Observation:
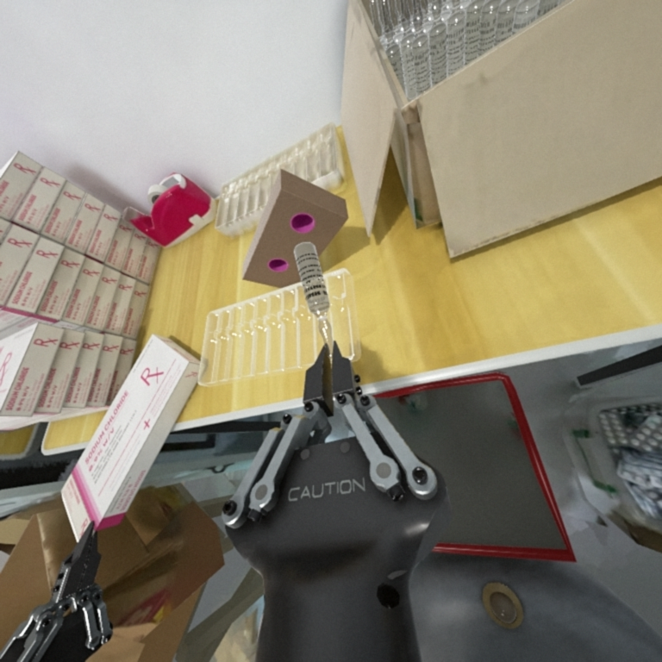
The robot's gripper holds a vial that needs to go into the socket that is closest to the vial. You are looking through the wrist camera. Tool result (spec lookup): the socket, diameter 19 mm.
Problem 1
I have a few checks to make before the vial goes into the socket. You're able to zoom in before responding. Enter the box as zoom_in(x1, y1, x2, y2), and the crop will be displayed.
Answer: zoom_in(230, 190, 370, 330)
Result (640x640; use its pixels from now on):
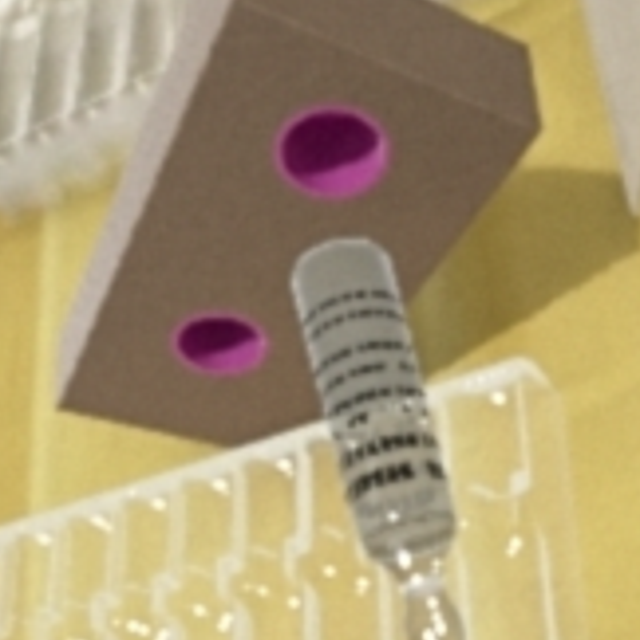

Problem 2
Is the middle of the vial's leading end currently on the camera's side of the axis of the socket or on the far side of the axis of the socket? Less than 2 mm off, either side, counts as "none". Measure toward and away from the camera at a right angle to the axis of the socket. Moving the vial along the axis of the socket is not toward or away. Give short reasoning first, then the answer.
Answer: Leading end at [338, 264], socket at [332, 154]
Gap along the axis ≈ 23.9 mm
Pushed straight in, it lands at [332, 165]
Its miss has a component of 11.8 px away from the camera
Scale that way ≈ 4.26 px/mm
Offset = 11.8 / 4.26 = 2.8 mm
So: far side

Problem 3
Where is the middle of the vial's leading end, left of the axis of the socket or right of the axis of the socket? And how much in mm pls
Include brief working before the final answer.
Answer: Leading end at [338, 264], socket at [332, 154]
Gap along the axis ≈ 23.9 mm
Pushed straight in, it lands at [332, 165]
Its miss has a component of 1.4 px left
Scale that way ≈ 5.39 px/mm
Offset = 1.4 / 5.39 = 0.3 mm
So: 0.3 mm left

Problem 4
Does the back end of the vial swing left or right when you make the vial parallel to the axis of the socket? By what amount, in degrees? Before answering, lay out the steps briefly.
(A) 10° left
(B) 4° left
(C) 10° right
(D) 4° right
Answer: Leading end at [338, 264]
50 mm back along its center line: [407, 524]
If it were straight, that would be at [355, 504]
The difference has a component of 51.6 px right
At about 6.02 px/mm, that's 51.6 / 6.02 = 8.6 mm
Its back end leans asin(8.6 / 50) = 10° that way, so its leading end points left
So: A

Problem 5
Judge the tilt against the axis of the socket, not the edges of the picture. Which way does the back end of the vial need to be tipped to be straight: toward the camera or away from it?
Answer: The back end needs to be tipped toward the camera.

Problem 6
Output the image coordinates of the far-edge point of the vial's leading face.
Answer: [338, 290]

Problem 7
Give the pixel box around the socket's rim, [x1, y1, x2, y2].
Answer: [281, 111, 383, 193]

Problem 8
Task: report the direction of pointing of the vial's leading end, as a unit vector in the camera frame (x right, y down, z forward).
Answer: [-0.25, -0.95, 0.17]
